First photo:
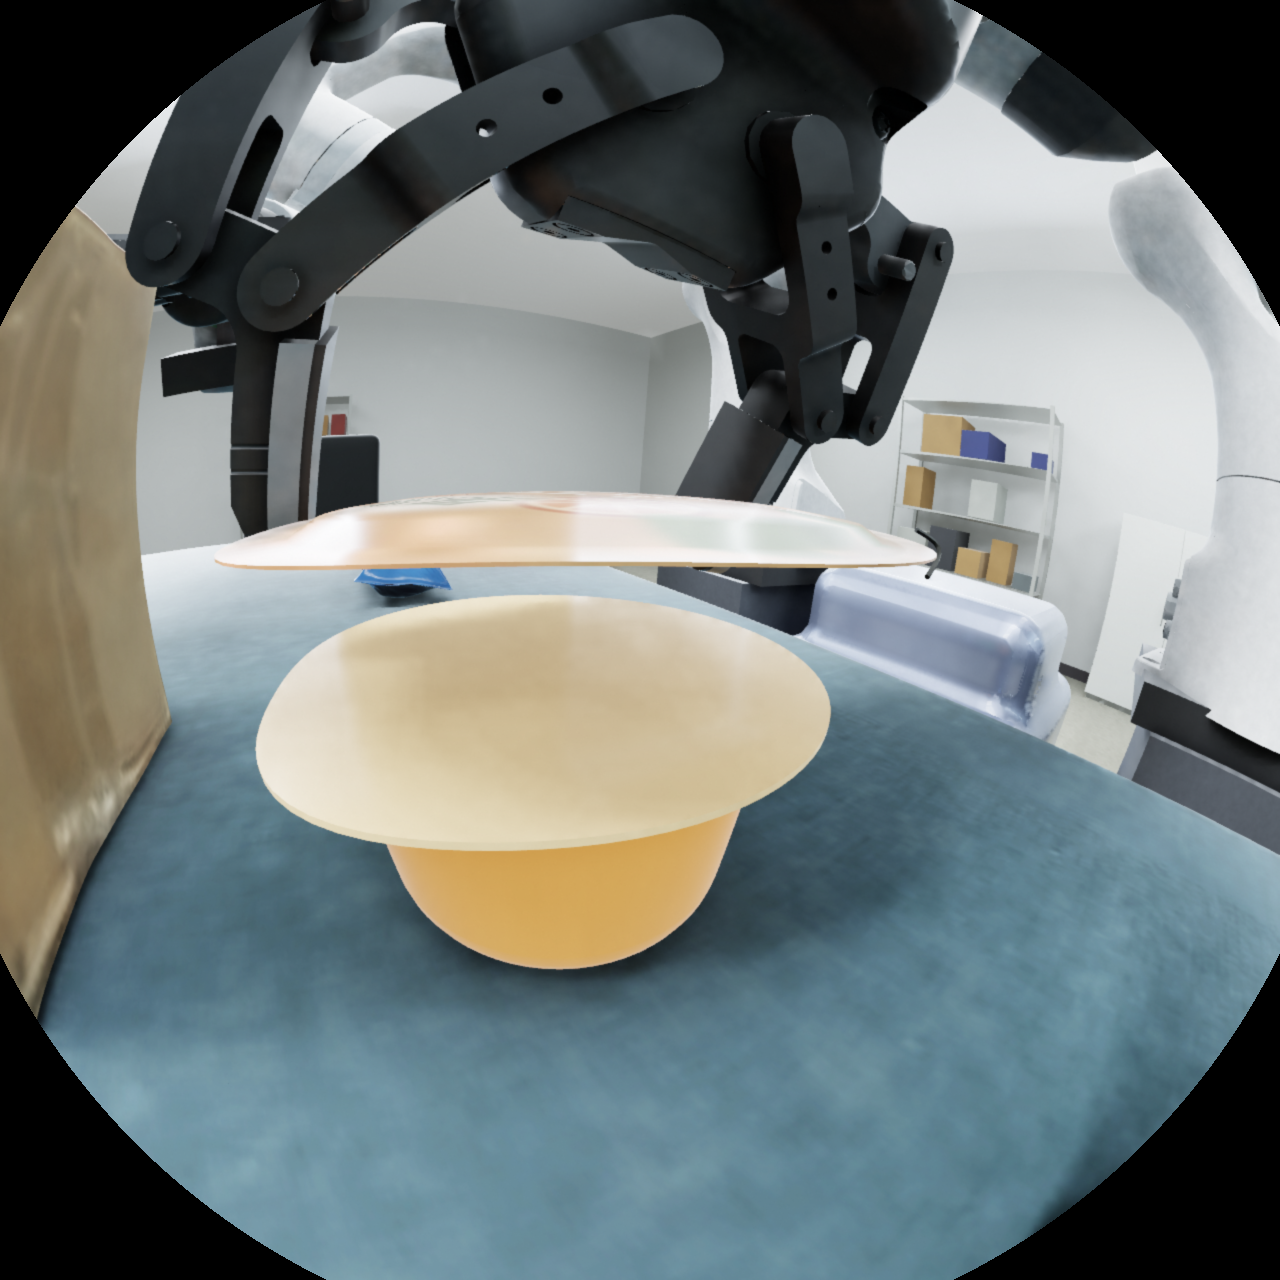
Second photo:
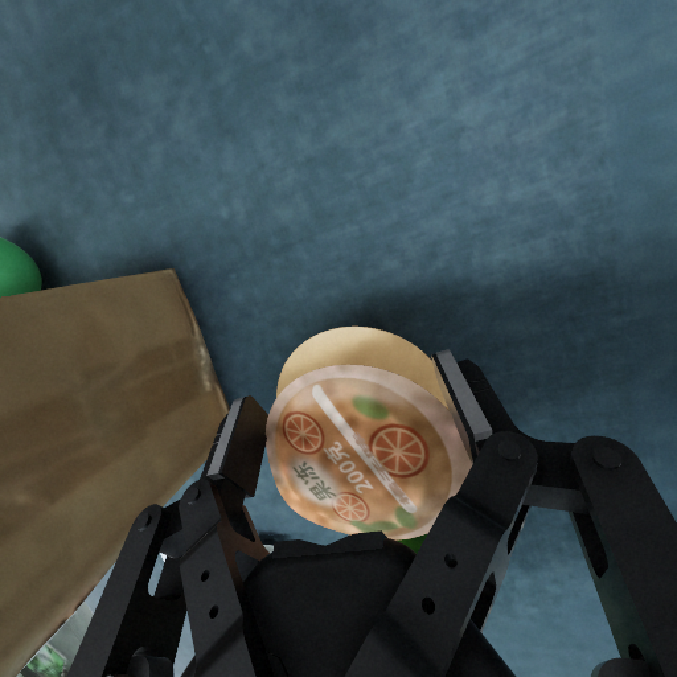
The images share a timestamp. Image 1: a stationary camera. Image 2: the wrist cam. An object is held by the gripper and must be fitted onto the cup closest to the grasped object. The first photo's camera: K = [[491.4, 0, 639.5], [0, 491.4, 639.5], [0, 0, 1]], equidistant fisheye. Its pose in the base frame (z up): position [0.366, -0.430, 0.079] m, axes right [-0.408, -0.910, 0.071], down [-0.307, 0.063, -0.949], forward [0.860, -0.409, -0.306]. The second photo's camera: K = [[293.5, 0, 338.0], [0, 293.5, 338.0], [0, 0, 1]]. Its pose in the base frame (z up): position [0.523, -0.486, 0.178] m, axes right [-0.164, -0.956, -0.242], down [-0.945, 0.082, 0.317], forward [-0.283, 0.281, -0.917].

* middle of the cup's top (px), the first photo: [546, 660]
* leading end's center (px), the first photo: [588, 513]
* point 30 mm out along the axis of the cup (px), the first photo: [552, 474]
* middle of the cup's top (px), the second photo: [355, 415]
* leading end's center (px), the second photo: [355, 463]
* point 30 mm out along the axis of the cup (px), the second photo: [342, 455]
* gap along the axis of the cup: 24.7 mm
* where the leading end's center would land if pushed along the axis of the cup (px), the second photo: [364, 429]
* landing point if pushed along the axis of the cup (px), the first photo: [581, 677]
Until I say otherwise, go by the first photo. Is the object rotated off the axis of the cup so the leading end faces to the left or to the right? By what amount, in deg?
2° right
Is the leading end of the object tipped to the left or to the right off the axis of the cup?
right
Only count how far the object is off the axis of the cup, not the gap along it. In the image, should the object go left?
Yes
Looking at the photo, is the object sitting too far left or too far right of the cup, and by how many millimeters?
Too far right, 5.5 mm
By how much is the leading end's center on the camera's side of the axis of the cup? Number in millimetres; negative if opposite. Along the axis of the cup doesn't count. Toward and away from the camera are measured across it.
7.1
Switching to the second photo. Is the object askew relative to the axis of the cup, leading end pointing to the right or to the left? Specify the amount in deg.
1° right
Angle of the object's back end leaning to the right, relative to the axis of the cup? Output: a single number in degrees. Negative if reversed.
-1
